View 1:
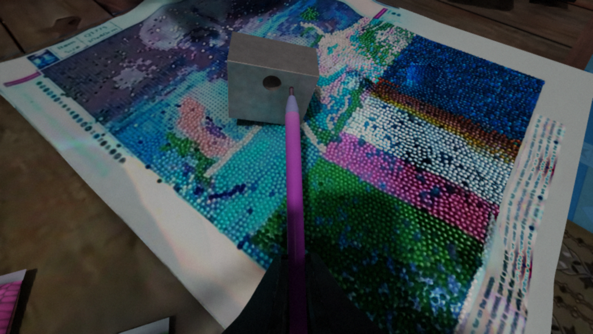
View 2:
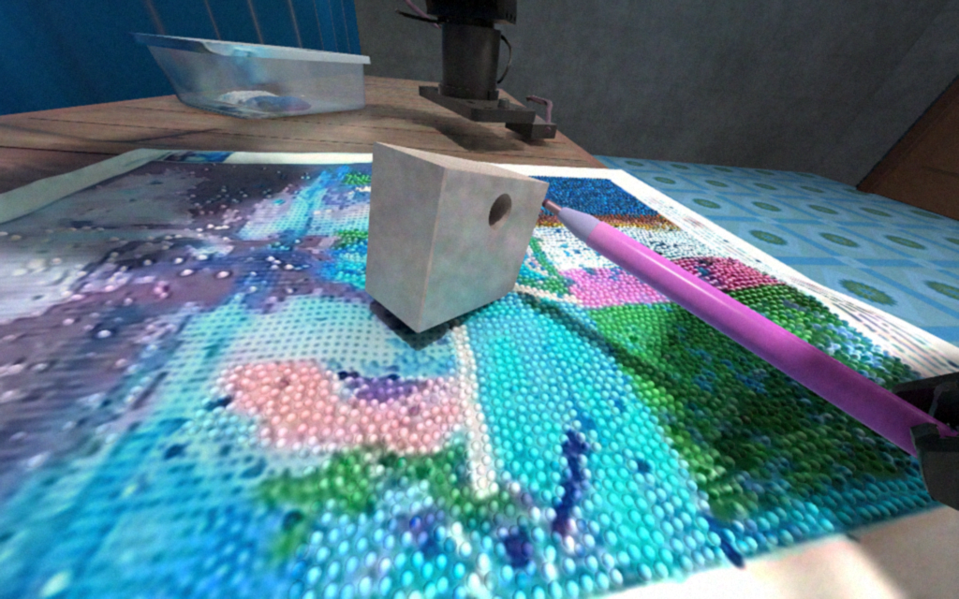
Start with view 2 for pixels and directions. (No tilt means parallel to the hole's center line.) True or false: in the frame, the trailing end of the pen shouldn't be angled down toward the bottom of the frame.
True
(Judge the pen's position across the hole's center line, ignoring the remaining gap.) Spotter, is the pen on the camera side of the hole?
No
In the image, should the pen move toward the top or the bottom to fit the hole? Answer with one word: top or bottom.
bottom
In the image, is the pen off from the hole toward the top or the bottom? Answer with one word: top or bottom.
top
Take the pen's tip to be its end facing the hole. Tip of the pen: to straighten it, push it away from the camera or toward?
Away
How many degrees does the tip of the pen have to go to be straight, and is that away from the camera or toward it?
4°, away from the camera
